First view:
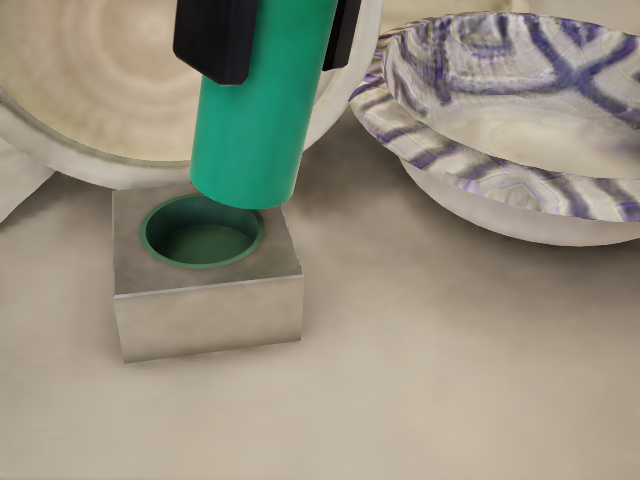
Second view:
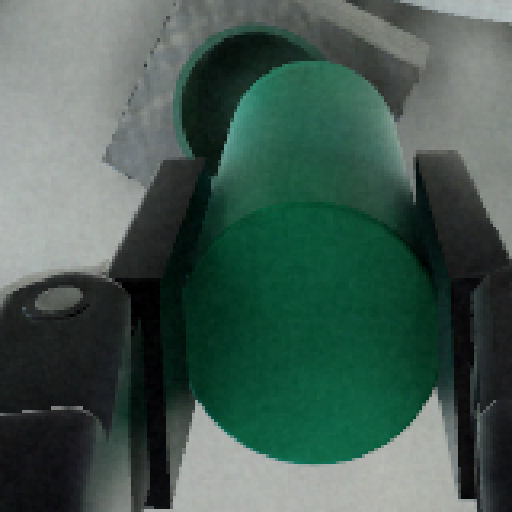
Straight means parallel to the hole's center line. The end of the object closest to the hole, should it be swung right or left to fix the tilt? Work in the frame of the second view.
It should be swung right.

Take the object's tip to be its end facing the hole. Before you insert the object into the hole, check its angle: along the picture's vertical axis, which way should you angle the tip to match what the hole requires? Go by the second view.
Down

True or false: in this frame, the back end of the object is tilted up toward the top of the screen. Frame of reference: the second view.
False

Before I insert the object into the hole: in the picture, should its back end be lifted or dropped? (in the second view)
Lifted

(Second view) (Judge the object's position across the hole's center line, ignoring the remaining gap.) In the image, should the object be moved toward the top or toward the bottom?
Top

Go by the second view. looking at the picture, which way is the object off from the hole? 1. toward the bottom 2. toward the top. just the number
1

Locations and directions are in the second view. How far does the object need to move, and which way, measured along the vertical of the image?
1 mm toward the top

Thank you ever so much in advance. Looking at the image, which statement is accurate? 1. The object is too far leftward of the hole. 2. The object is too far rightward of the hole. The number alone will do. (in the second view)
2

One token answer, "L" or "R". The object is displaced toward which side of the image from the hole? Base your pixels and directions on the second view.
R
